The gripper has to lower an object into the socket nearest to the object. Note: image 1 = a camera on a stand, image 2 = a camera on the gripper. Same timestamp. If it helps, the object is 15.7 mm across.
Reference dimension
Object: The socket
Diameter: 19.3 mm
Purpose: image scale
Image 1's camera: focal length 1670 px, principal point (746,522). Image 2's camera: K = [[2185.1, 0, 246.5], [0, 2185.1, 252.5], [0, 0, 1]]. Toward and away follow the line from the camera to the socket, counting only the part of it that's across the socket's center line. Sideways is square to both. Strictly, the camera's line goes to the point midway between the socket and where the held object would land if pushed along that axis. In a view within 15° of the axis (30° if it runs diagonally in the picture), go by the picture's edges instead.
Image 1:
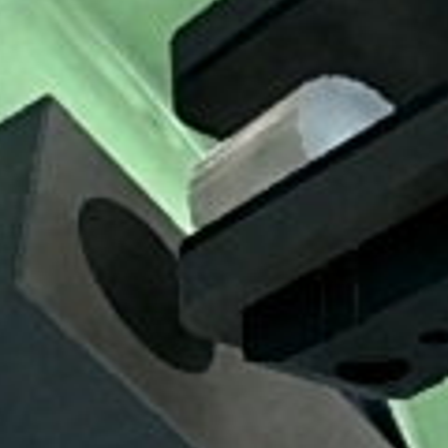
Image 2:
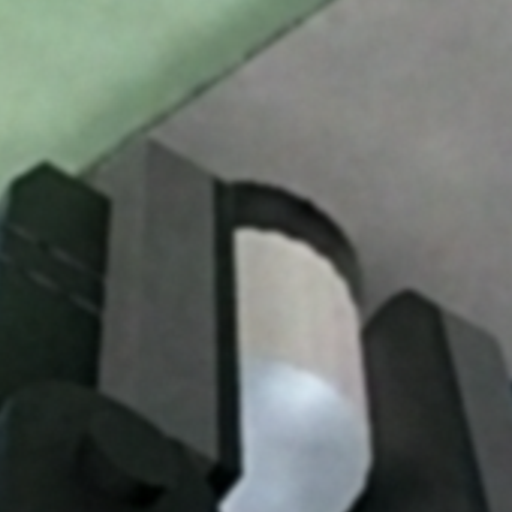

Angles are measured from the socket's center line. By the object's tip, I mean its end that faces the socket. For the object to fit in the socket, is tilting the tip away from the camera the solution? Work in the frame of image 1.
No
